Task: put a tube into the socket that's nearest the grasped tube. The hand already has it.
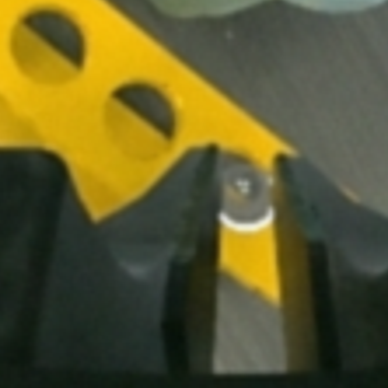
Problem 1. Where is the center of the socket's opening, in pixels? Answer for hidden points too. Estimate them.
(235, 187)

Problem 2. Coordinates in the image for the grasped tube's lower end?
(242, 185)

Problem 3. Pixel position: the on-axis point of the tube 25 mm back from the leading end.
(243, 188)

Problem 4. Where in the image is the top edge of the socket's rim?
(232, 148)

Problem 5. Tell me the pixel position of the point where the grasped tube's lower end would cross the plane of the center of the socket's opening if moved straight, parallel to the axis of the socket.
(236, 186)

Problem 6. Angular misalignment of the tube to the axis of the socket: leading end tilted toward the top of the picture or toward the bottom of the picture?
up

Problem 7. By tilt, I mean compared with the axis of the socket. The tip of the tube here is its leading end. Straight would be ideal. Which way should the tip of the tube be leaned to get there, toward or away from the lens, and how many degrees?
Toward the lens, 21°

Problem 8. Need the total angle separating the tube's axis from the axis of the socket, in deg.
21
